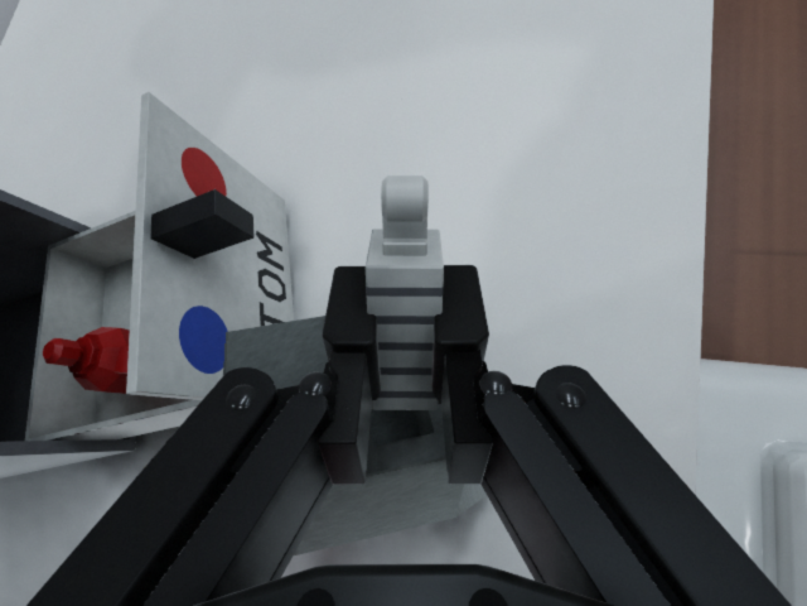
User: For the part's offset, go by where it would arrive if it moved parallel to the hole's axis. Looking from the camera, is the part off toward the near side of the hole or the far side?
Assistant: Near side
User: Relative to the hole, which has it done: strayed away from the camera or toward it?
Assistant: toward
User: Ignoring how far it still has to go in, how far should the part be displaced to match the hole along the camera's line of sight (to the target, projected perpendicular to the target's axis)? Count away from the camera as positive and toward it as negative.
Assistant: +6.8 mm
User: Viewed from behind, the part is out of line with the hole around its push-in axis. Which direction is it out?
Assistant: Clockwise
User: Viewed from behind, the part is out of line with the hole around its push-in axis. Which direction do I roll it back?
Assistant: Counterclockwise
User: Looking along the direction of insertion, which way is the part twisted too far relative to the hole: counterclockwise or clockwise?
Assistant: clockwise
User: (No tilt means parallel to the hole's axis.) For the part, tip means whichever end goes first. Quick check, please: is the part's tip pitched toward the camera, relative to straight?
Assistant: Yes
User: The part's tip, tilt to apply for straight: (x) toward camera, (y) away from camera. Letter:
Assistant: y
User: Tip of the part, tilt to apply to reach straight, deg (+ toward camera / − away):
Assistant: -14°
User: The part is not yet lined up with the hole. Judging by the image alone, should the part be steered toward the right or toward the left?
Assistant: Toward the left
